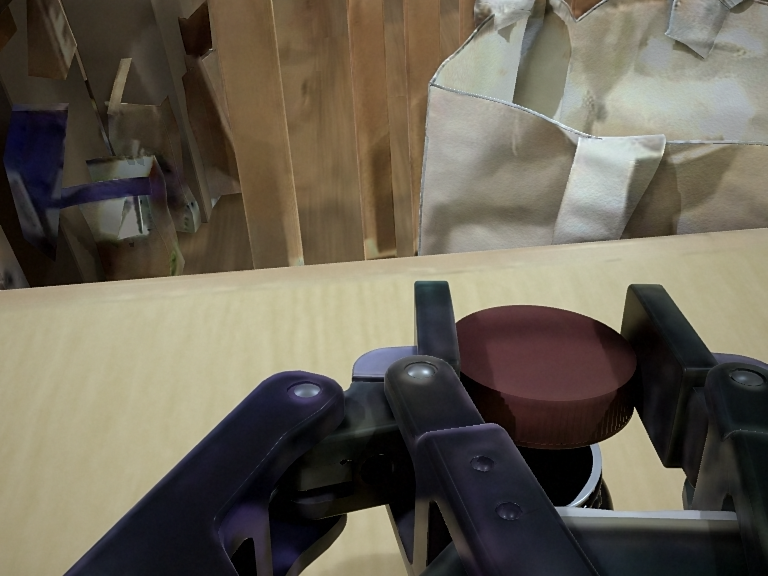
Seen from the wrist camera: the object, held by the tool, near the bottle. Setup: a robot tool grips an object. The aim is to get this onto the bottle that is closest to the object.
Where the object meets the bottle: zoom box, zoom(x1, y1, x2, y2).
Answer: zoom(390, 216, 750, 576)
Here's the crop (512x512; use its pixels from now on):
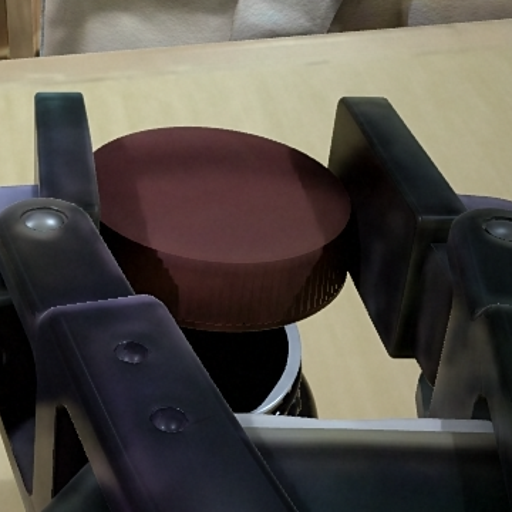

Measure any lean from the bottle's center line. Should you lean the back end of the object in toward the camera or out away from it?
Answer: toward

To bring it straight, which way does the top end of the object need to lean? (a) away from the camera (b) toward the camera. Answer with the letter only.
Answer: b

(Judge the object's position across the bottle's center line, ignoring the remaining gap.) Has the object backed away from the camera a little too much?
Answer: No

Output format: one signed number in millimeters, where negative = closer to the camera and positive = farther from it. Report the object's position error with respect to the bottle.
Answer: -2.9

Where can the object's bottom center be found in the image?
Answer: (205, 247)

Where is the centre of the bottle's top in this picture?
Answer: (195, 334)

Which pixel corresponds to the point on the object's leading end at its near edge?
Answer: (194, 329)

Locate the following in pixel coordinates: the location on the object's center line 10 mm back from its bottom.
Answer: (211, 190)

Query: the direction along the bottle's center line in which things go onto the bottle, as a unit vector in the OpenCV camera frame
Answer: [0.05, 0.75, 0.66]

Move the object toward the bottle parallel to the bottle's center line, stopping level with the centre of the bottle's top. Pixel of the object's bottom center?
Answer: (192, 348)
